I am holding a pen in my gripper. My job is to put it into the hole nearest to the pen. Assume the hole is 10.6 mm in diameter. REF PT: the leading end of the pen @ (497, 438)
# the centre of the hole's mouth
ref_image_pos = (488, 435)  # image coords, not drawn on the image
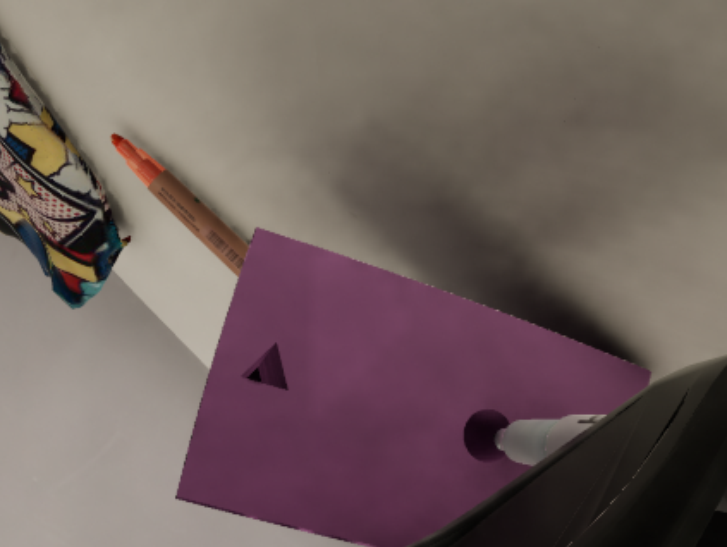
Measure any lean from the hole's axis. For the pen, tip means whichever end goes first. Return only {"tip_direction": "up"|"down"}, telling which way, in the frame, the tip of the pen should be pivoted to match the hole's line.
{"tip_direction": "down"}

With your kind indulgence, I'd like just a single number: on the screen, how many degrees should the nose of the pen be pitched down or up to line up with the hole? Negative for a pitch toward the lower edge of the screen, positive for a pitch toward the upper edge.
-3°

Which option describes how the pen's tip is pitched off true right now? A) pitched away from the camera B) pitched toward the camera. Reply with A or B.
A

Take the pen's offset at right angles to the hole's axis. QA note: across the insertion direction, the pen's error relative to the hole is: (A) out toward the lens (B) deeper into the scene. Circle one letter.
B
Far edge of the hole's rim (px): (512, 434)
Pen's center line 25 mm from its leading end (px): (551, 444)
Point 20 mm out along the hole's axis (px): (534, 432)
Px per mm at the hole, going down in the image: 5.1

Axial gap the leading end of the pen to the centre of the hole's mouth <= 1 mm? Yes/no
Yes
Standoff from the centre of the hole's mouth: 0 mm
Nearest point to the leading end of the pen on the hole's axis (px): (489, 435)
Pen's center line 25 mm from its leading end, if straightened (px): (559, 435)
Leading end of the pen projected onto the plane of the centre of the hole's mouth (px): (496, 438)
